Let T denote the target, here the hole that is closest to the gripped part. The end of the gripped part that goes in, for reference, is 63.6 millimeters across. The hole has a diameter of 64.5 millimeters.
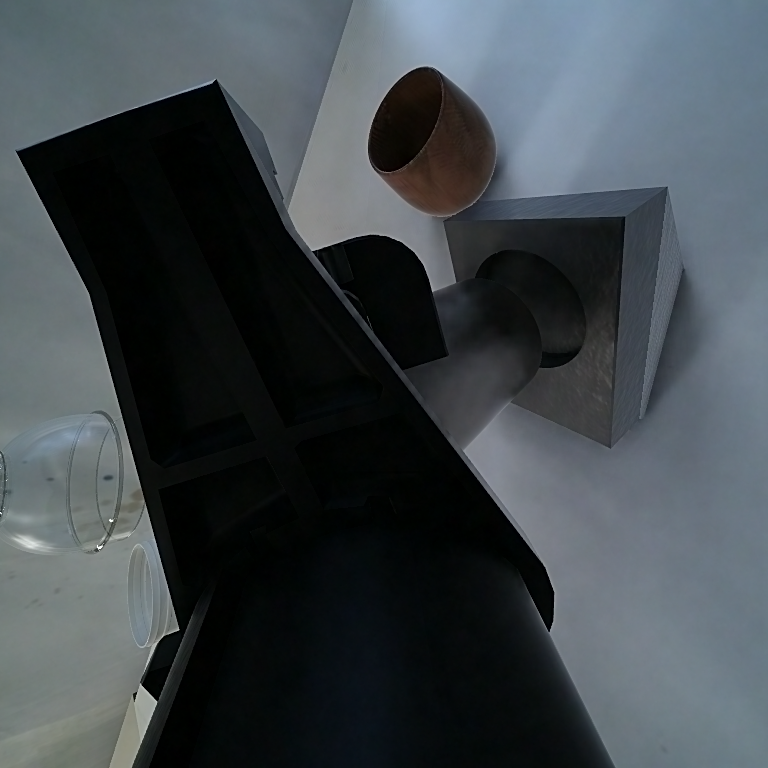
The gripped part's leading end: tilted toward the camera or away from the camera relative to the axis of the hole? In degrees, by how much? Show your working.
If it were straight, the gripped part would be seen about 54° from end-on
It's seen about 44° from end-on
Its back end leans 54 - 44 = 10° toward the camera, so its leading end points away from the camera
Answer: away, 10°
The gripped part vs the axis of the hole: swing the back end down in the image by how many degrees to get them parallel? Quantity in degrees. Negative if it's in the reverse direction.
2
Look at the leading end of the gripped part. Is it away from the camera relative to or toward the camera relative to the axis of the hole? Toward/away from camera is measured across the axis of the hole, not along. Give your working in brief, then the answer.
Leading end at [486, 336], hole at [522, 313]
Gap along the axis ≈ 16.2 mm
Pushed straight in, it lands at [507, 321]
Its miss has a component of 16.7 px away from the camera
Scale that way ≈ 1.36 px/mm
Offset = 16.7 / 1.36 = 12.3 mm
Answer: away
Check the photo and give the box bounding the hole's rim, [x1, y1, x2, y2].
[473, 249, 586, 367]
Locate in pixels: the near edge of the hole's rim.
[568, 279]
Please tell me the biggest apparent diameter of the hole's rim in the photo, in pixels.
132 px
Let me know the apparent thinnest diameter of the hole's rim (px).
96 px
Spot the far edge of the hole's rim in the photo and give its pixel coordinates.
[490, 336]
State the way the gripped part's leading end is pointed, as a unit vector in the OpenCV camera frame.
[0.75, -0.46, 0.47]
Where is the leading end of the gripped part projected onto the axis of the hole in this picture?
[500, 329]
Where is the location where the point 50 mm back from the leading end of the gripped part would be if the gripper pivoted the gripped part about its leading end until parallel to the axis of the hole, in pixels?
[413, 390]
